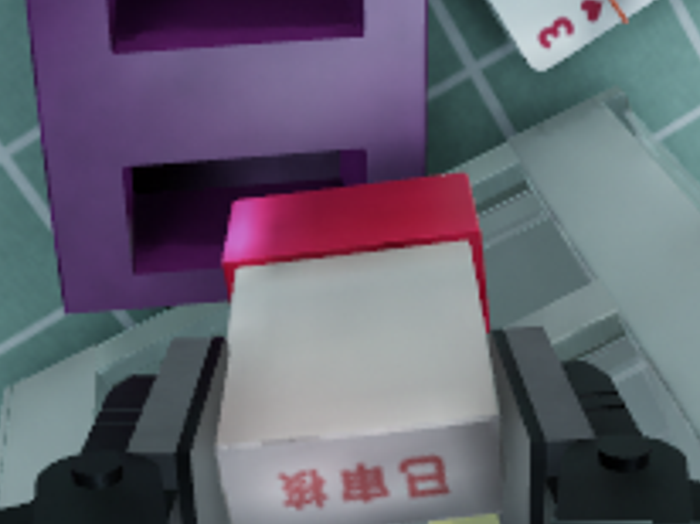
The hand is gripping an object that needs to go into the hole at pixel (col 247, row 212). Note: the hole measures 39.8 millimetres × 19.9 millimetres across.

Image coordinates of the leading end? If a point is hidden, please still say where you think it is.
[356, 234]

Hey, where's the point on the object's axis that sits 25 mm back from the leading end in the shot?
[358, 313]

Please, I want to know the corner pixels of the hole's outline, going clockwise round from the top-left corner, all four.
[121, 166], [366, 147], [367, 255], [132, 275]

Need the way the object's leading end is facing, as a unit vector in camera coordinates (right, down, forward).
[-0.03, -0.39, 0.92]

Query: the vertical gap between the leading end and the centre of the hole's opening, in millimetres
7.9

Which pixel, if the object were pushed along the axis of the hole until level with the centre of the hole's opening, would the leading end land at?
[349, 212]

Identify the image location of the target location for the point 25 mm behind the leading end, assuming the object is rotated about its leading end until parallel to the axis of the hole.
[384, 313]

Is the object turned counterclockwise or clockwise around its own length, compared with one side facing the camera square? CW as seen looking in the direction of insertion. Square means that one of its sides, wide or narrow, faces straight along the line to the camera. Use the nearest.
counterclockwise

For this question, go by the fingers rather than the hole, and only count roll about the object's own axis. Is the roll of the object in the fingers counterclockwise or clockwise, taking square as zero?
counterclockwise

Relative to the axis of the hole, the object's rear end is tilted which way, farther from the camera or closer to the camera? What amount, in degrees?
2° closer

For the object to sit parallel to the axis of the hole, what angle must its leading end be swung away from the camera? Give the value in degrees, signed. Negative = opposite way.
-2

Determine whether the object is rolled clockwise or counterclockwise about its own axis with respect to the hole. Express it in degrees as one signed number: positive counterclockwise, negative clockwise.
7

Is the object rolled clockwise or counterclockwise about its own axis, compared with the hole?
counterclockwise

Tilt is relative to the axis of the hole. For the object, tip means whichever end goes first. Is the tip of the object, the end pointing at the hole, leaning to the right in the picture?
Yes

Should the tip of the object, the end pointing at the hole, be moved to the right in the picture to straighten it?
No

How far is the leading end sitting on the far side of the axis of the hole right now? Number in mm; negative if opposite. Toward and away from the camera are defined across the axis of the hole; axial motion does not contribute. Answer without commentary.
4.7
